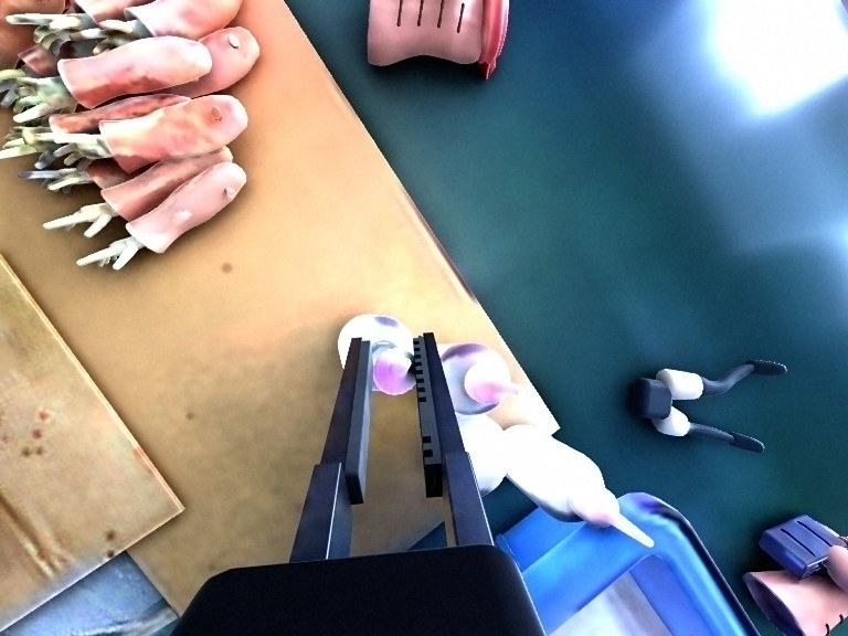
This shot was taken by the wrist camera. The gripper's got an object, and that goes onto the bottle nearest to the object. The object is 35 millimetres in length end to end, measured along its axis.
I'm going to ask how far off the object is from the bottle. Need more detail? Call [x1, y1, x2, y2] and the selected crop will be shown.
[320, 320, 440, 440]
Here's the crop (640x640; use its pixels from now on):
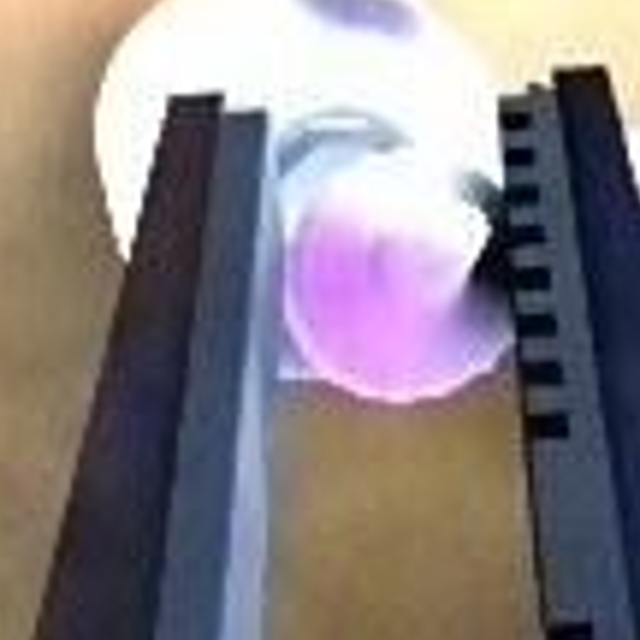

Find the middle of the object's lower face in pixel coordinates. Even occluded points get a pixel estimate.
(396, 281)

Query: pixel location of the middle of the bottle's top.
(342, 207)

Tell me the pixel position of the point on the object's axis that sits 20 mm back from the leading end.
(425, 254)

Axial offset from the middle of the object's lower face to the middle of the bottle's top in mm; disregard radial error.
Unclear when looking along the axis: about 0 to 13 mm. A side view would settle it.

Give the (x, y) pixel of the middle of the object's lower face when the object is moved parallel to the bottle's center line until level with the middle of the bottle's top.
(391, 271)

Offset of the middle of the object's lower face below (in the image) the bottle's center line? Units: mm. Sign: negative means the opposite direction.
4.7

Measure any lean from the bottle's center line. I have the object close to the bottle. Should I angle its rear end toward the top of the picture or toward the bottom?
Bottom

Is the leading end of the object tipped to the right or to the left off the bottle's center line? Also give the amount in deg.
1° left

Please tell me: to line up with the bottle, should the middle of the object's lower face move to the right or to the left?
left

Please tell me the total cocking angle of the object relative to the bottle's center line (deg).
14
